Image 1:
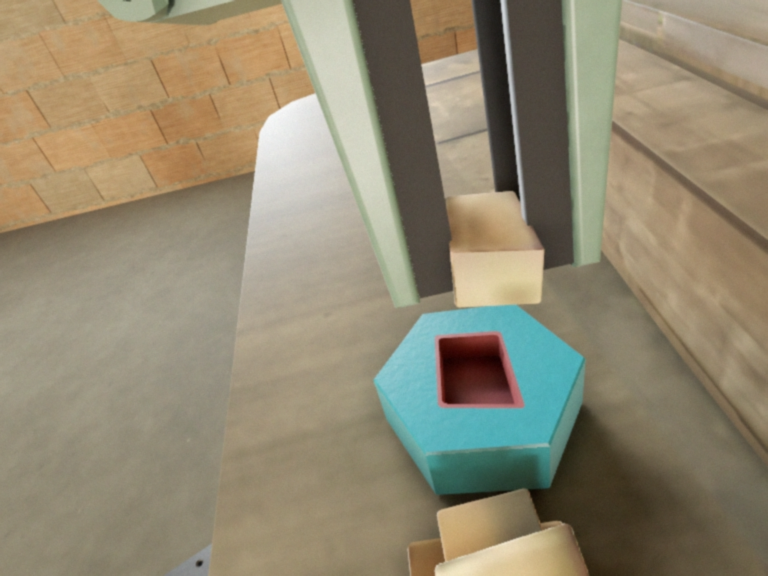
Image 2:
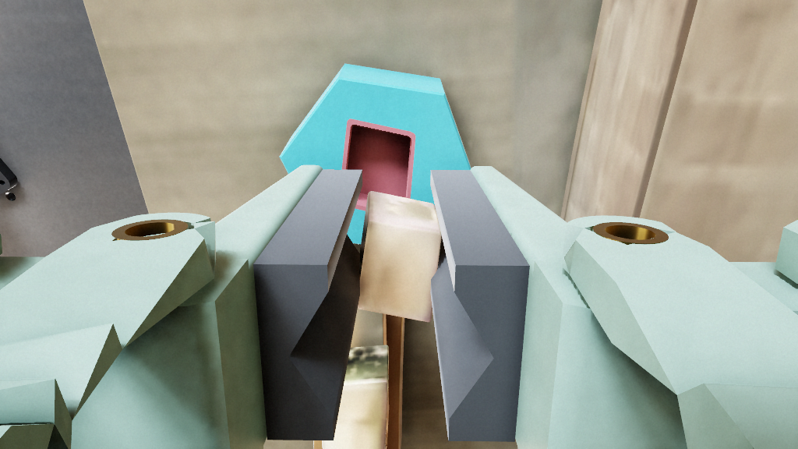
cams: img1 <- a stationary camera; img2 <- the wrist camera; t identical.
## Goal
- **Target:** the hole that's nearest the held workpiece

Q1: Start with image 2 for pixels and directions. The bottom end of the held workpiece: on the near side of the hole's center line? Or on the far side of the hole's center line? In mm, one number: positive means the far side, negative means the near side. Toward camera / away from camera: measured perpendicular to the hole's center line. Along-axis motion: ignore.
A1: 3
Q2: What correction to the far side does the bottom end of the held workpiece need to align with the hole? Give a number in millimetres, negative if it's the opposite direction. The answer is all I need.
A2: -3
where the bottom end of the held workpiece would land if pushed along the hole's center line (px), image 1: (500, 374)
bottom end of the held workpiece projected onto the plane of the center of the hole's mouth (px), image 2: (399, 184)
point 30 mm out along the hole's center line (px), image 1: (461, 267)
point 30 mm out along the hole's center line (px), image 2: (373, 228)
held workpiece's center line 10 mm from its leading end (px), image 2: (398, 267)
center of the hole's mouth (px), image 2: (379, 172)
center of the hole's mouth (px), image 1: (475, 368)
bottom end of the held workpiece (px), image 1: (491, 274)
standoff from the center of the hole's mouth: 29 mm
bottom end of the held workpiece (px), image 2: (398, 241)
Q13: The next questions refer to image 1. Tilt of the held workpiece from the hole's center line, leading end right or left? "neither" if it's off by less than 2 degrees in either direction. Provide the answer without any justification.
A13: neither
